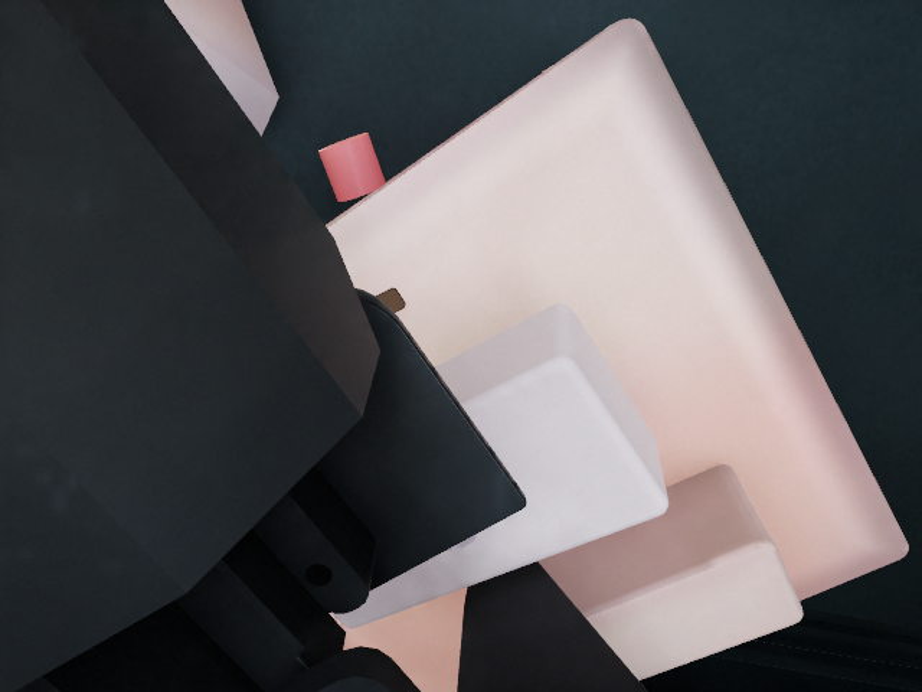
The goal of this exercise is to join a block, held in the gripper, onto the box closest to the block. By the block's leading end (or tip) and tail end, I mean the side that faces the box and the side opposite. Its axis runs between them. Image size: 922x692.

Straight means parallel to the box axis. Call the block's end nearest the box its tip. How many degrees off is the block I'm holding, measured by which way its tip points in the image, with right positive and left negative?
2°
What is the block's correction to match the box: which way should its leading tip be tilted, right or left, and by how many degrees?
Left, 2 degrees
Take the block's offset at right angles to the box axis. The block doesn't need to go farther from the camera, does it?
Yes, it does.
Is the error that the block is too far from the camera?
No
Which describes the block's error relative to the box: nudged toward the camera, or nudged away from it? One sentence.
It's nudged toward the camera.
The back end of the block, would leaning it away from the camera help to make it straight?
No
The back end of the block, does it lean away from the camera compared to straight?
Yes
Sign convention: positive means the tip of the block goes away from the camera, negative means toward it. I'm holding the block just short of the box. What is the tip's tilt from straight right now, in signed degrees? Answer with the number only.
-9
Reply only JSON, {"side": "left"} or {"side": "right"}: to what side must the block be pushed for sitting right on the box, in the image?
{"side": "right"}
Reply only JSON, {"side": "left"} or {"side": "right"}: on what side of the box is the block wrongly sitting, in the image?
{"side": "left"}
